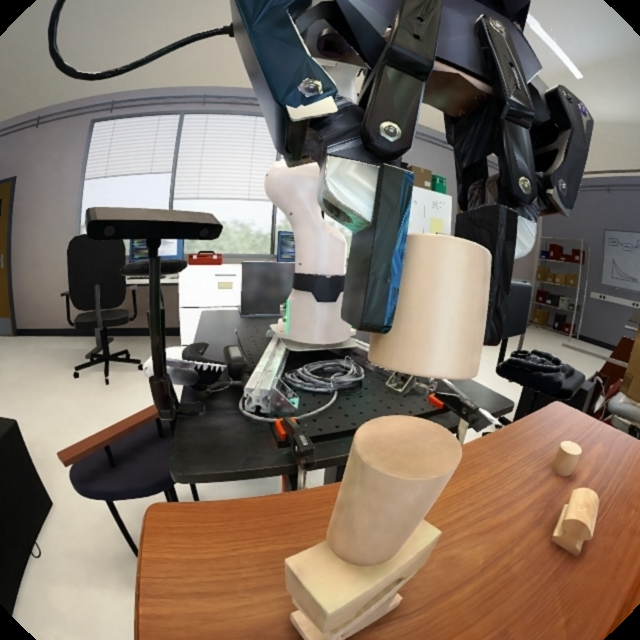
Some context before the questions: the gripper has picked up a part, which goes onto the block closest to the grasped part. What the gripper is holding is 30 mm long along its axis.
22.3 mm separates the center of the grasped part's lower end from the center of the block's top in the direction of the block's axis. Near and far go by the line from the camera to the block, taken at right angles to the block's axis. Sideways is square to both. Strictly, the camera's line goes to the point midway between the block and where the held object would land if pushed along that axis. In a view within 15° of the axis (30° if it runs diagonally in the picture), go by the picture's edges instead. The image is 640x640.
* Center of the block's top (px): (408,441)
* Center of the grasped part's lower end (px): (422,367)
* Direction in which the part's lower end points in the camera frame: [-0.12, 0.99, 0.04]
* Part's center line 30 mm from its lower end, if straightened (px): (436,246)
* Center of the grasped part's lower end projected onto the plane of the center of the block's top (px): (408,440)
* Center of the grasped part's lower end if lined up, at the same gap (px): (423,368)
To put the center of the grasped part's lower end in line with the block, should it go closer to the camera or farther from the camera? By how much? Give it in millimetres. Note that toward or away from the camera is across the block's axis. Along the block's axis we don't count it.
Closer, 0.6 mm
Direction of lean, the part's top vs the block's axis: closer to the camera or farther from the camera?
Farther
